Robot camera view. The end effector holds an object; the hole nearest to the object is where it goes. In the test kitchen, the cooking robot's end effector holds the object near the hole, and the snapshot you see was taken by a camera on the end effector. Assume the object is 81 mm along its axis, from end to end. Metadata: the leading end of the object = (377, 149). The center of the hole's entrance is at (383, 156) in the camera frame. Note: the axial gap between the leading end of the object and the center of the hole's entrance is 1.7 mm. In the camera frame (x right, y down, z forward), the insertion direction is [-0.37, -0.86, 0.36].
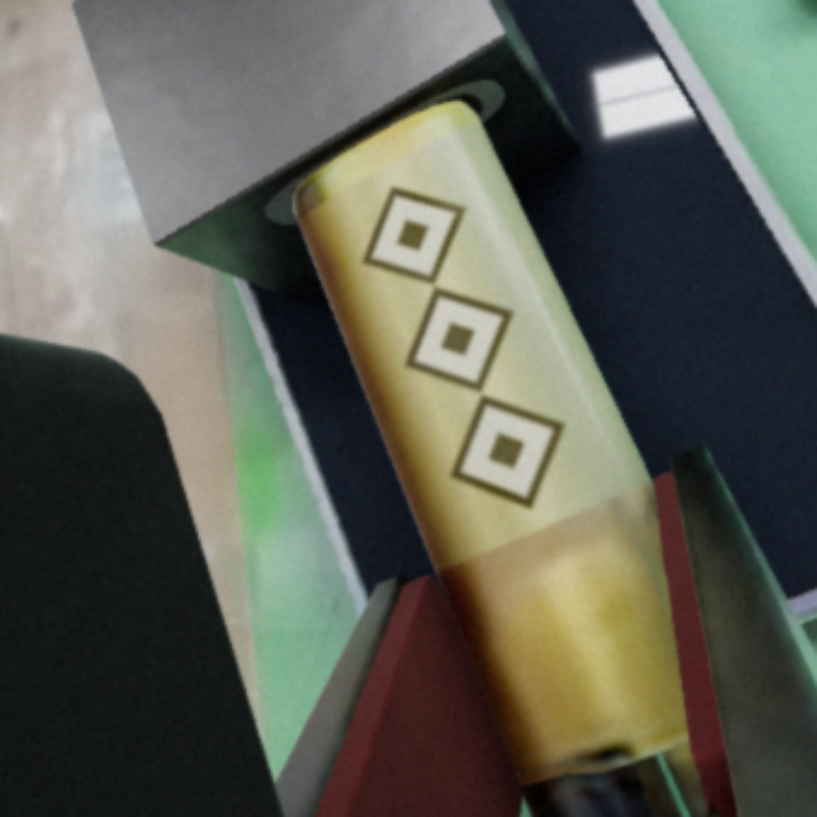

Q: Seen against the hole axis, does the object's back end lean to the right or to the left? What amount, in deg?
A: 0°

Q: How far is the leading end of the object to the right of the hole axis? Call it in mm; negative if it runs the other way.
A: -0.3

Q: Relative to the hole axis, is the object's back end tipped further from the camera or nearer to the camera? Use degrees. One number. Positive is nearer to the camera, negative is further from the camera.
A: -2

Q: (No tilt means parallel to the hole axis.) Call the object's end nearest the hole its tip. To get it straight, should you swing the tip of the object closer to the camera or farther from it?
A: farther

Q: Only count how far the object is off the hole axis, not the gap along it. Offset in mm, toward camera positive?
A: 5.7 mm

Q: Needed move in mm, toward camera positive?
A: -5.7 mm

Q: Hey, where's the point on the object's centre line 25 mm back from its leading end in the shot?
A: (461, 343)

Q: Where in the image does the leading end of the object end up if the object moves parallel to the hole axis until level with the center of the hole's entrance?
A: (372, 137)

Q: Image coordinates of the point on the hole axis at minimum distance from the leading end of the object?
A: (388, 168)

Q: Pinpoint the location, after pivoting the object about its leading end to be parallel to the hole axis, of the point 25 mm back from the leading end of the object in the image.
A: (462, 340)
